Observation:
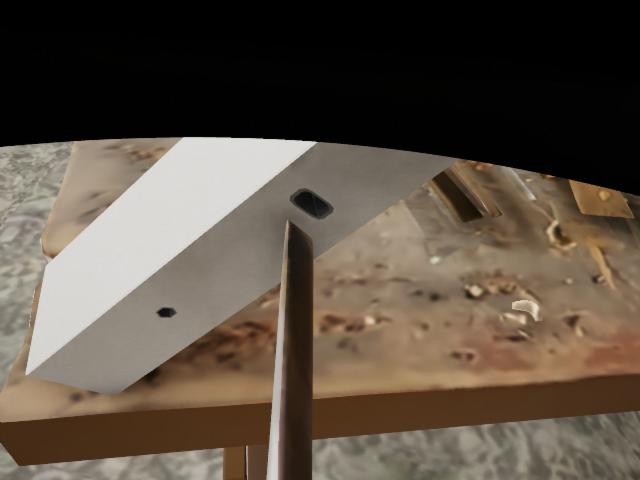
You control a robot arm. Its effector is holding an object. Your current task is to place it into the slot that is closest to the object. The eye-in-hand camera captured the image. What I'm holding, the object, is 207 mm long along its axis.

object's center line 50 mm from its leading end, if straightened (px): [342, 433]
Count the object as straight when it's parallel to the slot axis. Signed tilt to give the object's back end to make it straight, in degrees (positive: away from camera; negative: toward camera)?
+2°
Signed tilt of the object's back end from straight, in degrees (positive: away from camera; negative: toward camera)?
-2°
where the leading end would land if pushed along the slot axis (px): [295, 206]
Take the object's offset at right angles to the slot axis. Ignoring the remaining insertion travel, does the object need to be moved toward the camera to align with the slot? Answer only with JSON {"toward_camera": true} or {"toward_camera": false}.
{"toward_camera": false}
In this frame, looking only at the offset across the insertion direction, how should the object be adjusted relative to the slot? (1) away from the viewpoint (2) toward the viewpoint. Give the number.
1
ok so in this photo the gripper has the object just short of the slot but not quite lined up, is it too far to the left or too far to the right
too far to the left
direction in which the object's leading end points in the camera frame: [0.01, -0.75, 0.66]
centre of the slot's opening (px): [312, 204]
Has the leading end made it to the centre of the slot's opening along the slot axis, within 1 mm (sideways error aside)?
no
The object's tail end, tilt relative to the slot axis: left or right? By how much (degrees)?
left, 10°
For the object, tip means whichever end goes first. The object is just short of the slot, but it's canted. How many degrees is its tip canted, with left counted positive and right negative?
-10°
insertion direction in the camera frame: [-0.18, -0.75, 0.64]
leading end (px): [300, 229]
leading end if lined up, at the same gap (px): [317, 227]
